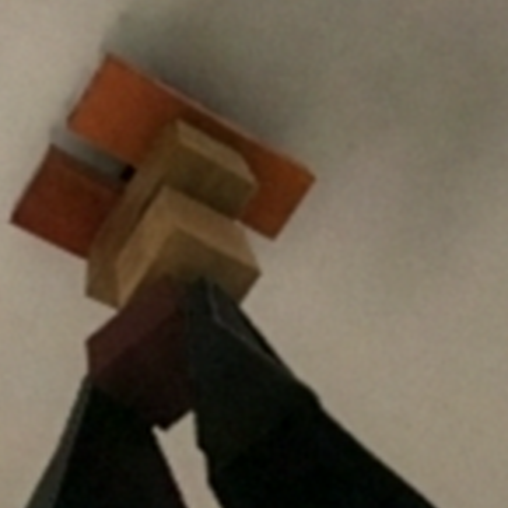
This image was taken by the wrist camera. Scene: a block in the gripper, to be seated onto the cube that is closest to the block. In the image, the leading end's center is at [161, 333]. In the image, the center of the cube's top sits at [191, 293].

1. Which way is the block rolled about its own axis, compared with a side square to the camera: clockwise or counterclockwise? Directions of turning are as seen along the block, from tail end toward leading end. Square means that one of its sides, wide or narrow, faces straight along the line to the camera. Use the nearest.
counterclockwise

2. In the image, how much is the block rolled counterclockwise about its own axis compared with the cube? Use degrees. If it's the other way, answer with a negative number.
-16

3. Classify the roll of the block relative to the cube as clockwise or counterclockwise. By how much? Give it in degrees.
clockwise, 16°

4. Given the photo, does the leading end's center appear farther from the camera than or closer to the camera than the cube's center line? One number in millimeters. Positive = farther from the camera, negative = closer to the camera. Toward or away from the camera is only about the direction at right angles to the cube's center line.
7.1

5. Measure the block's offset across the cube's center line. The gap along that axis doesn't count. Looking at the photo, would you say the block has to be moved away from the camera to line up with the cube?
No

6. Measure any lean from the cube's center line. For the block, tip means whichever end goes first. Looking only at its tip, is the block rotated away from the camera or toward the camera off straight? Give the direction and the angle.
Toward the camera, 8°

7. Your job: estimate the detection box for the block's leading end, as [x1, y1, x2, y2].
[83, 269, 235, 391]

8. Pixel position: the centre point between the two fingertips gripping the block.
[182, 359]

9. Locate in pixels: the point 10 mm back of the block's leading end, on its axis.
[167, 361]

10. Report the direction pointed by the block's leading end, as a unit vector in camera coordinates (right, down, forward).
[-0.18, -0.39, 0.90]

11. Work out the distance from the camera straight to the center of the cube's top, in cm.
18.7 cm

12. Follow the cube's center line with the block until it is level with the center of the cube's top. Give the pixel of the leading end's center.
[159, 323]

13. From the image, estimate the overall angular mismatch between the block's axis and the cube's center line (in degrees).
8°
